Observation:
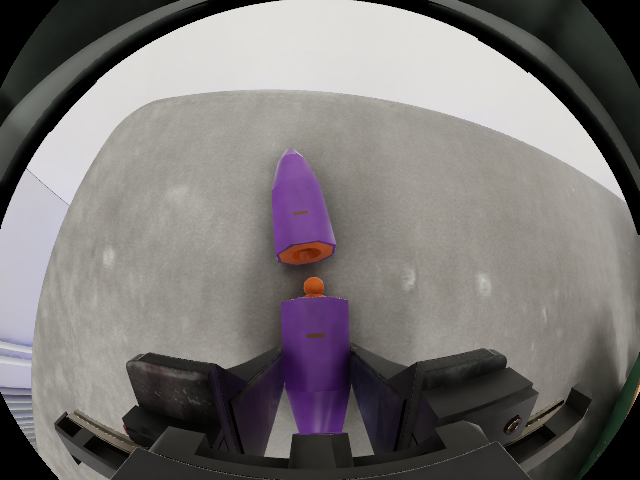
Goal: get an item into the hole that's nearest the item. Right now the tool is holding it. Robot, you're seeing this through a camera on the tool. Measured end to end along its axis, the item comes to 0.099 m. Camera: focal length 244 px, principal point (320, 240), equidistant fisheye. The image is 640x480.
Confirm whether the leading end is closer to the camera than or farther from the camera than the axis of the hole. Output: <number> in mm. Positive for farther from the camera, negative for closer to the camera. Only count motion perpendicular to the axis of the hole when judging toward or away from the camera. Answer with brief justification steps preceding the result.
Leading end at (313, 277), hole at (306, 254)
Gap along the axis ≈ 14.6 mm
Pushed straight in, it lands at (309, 253)
Its miss has a component of 0.8 px closer to the camera
Scale that way ≈ 0.63 px/mm
Offset = 0.8 / 0.63 = 1.3 mm
=> -1.3

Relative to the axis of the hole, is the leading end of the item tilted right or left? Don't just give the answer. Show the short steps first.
Leading end at (313, 277)
50 mm back along its center line: (317, 370)
If it were straight, that would be at (330, 368)
The difference has a component of 12.7 px left
At about 1.98 px/mm, that's 12.7 / 1.98 = 6.4 mm
Its rear end leans asin(6.4 / 50) = 7° that way, so its leading end points right
=> Right
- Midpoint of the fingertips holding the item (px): (316, 352)
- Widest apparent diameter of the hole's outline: 29 px
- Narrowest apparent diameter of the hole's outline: 10 px
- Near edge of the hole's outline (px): (305, 248)
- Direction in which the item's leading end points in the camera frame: [-0.05, -0.89, 0.45]
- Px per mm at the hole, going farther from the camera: 0.6
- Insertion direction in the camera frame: [-0.17, -0.90, 0.40]
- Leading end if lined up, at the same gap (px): (310, 278)
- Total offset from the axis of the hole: 2.1 mm
